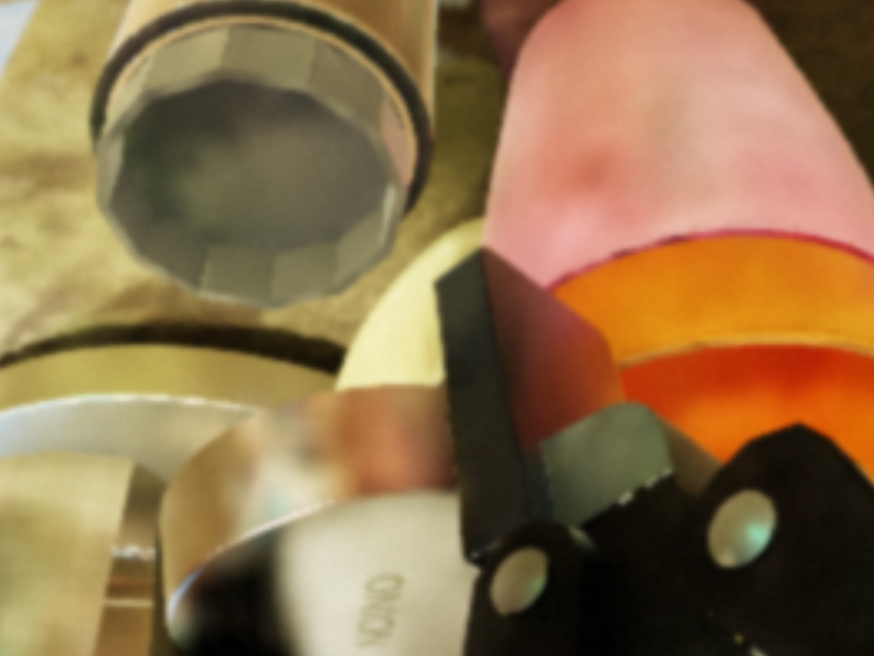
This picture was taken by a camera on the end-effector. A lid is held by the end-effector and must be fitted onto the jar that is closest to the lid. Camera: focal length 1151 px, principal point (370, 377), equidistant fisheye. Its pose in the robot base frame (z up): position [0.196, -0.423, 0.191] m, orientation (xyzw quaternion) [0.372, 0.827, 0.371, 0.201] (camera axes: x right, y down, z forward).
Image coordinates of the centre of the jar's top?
(247, 199)
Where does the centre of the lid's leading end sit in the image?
(359, 508)
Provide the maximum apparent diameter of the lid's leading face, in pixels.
398 px
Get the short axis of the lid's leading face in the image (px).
212 px
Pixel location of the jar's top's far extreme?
(240, 307)
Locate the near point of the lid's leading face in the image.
(387, 382)
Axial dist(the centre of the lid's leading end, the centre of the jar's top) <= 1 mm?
No
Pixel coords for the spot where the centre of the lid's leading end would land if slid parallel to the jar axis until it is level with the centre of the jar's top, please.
(375, 297)
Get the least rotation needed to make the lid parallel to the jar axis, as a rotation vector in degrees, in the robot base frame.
[10, 7, 0]
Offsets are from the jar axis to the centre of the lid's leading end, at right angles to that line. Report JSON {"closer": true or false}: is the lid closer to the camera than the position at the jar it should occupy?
{"closer": false}
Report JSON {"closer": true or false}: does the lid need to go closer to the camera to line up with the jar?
{"closer": true}
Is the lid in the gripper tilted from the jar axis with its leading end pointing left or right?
Left
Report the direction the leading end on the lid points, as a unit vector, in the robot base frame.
[0.12, -0.18, -0.98]
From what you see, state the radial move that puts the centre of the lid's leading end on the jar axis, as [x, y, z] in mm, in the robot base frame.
[-2.4, -21.7, 0.0]
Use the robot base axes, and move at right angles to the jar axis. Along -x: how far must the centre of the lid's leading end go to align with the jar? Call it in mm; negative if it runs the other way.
+2.4
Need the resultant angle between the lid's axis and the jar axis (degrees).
12°
